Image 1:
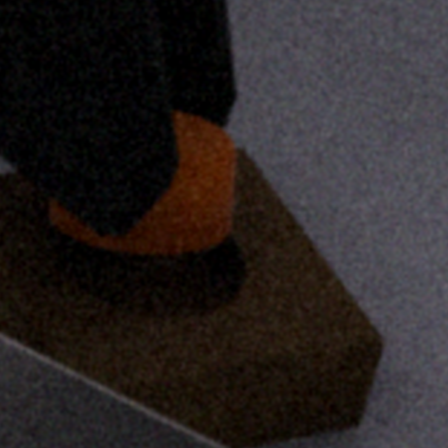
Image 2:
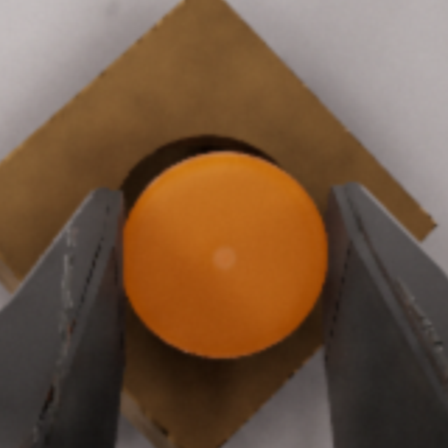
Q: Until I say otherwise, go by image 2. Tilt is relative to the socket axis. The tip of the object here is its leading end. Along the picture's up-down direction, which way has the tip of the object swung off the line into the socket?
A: Upward
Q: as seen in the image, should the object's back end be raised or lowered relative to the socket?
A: it should be raised.
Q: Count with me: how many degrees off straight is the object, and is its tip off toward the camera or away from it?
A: 16 degrees, away from the camera.
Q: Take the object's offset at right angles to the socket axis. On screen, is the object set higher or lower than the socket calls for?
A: lower
